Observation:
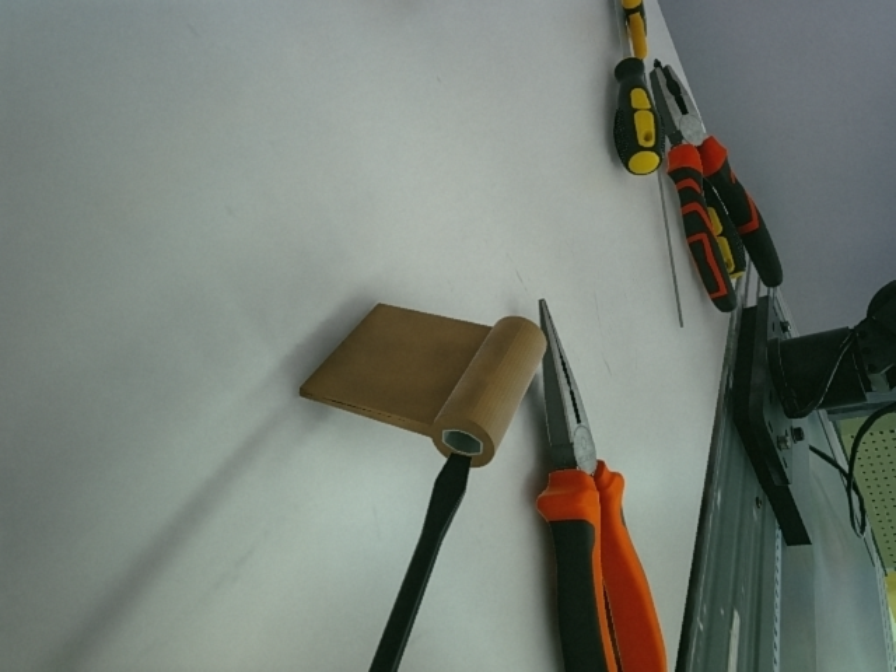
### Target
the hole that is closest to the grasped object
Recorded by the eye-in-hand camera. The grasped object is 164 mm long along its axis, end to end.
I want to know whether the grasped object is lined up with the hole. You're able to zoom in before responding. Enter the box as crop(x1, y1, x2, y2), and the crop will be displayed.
crop(380, 400, 540, 560)
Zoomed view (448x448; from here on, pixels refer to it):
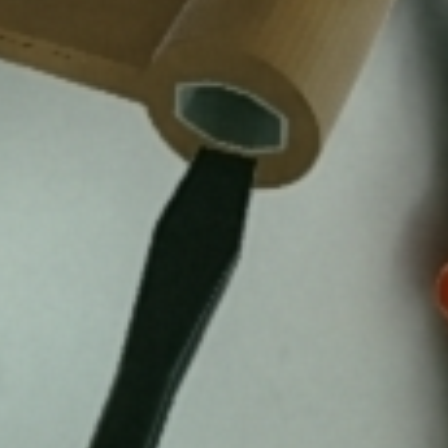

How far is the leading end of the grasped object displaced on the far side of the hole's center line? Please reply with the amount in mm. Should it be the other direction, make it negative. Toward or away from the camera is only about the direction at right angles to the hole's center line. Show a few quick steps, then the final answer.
Leading end at (228, 155), hole at (230, 117)
Gap along the axis ≈ 5.3 mm
Pushed straight in, it lands at (251, 112)
Its miss has a component of 15.4 px closer to the camera
Scale that way ≈ 8.17 px/mm
Offset = 15.4 / 8.17 = 1.9 mm
Answer: -1.9

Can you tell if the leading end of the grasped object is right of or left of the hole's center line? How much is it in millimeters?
1.4 mm right

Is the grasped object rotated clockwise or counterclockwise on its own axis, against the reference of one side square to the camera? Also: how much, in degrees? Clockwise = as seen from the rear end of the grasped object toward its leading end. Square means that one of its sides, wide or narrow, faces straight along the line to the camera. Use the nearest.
12° counterclockwise
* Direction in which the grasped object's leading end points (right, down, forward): [0.28, -0.59, 0.75]
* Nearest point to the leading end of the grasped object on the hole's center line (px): (206, 160)
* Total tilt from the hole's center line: 7°
